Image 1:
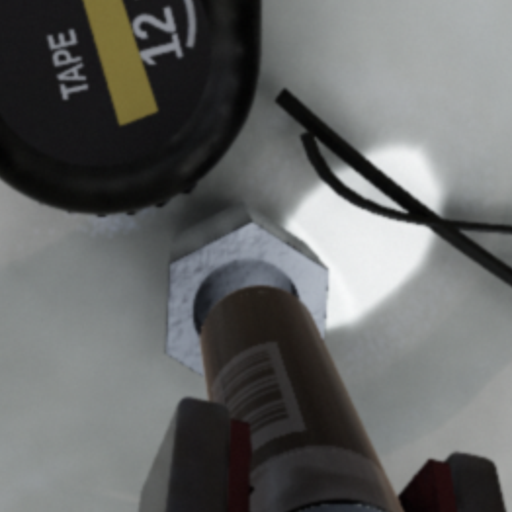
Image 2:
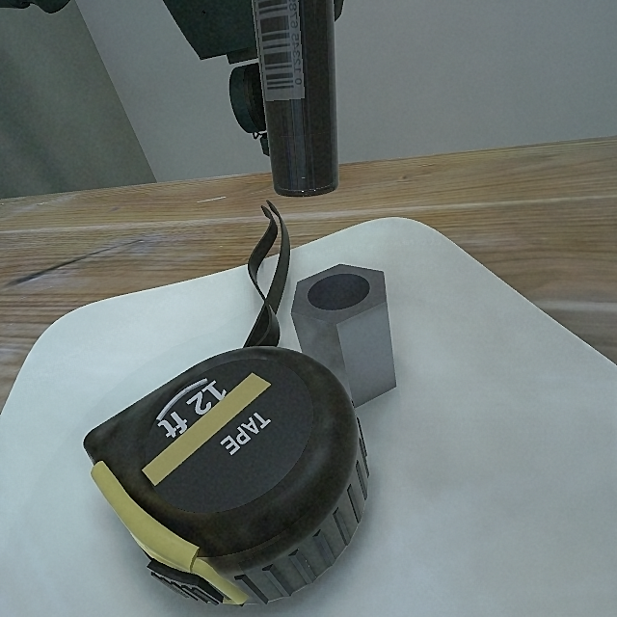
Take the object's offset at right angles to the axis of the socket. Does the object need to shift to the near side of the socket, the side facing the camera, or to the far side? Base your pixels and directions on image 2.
far

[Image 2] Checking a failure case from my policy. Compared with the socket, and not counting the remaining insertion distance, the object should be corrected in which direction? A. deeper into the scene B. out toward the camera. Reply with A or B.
A

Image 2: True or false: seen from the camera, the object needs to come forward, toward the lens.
False

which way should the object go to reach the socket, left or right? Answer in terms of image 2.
right

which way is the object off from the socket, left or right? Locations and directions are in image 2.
left

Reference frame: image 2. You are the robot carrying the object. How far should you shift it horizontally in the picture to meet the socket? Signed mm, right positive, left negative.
+3.3 mm

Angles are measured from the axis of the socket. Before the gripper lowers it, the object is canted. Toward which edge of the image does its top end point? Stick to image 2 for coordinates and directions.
Right

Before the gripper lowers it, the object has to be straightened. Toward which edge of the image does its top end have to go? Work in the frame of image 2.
Left

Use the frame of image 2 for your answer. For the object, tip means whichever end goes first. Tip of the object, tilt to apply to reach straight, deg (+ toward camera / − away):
-7°

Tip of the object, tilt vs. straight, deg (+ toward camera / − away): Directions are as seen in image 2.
7°

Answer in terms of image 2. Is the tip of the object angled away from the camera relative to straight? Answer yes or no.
no
